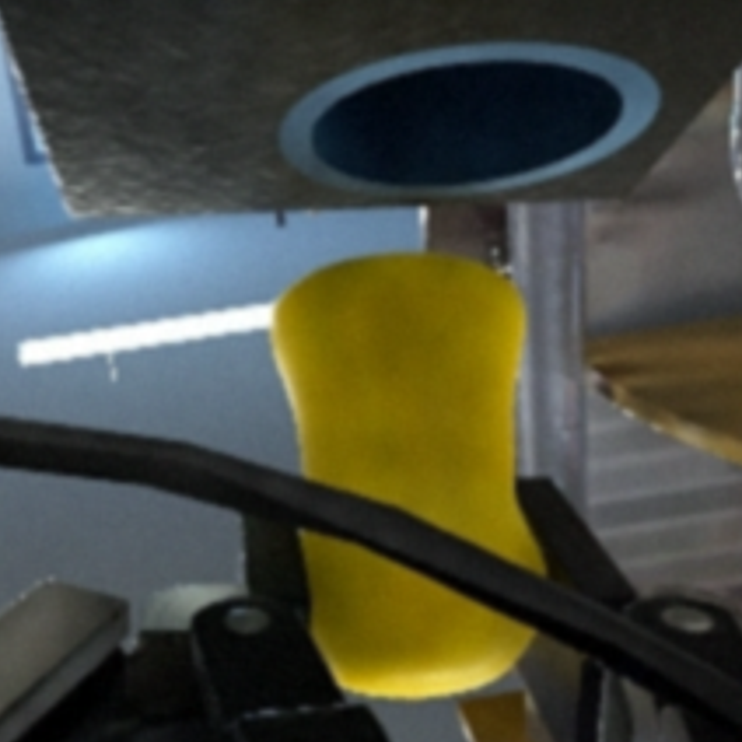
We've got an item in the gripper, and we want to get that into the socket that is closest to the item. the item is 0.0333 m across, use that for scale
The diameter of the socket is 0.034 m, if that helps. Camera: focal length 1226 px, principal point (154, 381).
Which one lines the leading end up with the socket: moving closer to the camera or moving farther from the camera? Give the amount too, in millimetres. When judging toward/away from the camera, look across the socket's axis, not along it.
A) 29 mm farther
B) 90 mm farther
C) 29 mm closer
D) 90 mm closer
C
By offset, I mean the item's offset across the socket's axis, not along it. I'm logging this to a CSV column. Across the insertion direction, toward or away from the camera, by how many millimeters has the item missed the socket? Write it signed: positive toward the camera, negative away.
-29
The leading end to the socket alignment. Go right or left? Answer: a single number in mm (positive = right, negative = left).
+10
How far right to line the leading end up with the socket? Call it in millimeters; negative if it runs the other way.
+10
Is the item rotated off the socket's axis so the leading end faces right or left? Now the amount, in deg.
1° left
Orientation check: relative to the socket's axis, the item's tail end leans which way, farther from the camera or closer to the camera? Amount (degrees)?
9° closer
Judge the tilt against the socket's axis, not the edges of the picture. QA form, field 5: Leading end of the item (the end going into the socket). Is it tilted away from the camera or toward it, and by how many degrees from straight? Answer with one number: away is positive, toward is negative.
9°
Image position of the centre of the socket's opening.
(461, 130)
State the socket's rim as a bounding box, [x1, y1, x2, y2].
[311, 60, 622, 186]
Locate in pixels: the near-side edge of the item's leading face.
(384, 246)
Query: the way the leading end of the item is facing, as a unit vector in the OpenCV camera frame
[0.01, -0.93, 0.37]
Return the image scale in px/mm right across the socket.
9.2
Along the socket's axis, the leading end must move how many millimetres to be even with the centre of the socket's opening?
11 mm
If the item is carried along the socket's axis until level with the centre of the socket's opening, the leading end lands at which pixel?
(387, 223)
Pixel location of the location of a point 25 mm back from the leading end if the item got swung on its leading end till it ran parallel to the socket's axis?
(403, 487)
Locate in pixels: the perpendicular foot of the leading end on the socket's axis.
(468, 225)
